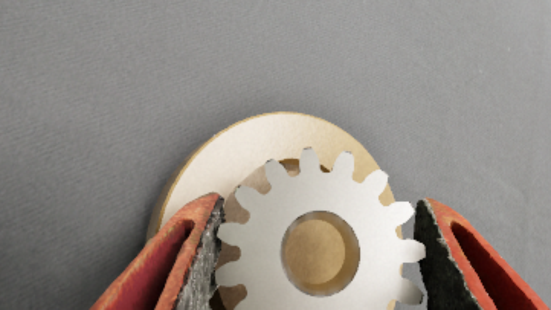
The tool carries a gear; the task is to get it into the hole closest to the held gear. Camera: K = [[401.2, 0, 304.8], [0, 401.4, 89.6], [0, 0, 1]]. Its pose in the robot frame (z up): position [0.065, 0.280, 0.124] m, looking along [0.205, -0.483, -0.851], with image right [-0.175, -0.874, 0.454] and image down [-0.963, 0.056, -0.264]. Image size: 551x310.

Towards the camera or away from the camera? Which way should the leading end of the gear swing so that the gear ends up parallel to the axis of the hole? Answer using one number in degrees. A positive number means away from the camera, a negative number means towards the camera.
-26
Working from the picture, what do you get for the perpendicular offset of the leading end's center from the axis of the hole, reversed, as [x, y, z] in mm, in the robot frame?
[0.8, -0.1, 0.0]
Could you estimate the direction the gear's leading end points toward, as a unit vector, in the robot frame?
[-0.16, -0.42, -0.90]
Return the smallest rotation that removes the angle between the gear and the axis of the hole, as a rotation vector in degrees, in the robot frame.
[25, -9, 0]
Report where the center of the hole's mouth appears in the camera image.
(296, 244)
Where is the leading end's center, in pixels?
(315, 250)
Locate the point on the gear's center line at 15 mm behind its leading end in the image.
(317, 251)
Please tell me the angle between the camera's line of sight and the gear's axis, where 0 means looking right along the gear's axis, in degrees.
2
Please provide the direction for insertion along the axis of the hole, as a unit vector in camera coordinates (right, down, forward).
[-0.45, 0.26, 0.85]
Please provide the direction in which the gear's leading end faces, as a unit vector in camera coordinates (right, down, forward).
[-0.02, 0.36, 0.93]
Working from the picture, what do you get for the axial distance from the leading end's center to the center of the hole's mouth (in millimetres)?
11
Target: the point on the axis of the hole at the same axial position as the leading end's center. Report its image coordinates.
(314, 247)
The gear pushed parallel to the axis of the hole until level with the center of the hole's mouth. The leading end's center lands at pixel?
(297, 247)
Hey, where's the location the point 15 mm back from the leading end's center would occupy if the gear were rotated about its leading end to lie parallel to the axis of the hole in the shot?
(347, 256)
